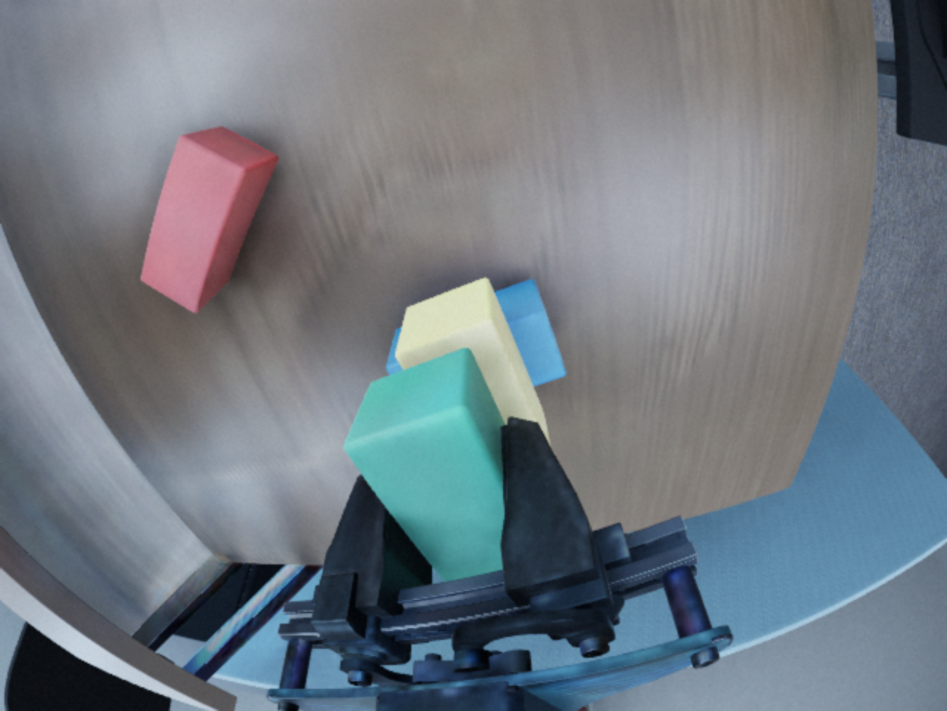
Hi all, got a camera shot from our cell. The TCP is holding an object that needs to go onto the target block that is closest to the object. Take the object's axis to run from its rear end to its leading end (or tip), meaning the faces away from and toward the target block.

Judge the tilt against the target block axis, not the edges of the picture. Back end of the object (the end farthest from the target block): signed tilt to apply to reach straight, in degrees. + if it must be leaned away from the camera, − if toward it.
7.0°
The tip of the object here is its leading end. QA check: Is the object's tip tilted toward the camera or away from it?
The tip is tilted 7.0° away from the camera.
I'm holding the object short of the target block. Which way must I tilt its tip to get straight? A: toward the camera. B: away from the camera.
A
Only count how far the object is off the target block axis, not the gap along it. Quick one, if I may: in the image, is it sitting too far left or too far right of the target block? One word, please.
left
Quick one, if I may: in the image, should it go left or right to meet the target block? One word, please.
right
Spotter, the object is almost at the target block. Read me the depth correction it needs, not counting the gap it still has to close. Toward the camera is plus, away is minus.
+5 mm
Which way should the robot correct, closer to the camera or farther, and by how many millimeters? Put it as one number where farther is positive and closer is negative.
-5 mm
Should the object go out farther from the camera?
No
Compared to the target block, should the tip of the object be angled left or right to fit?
Left.
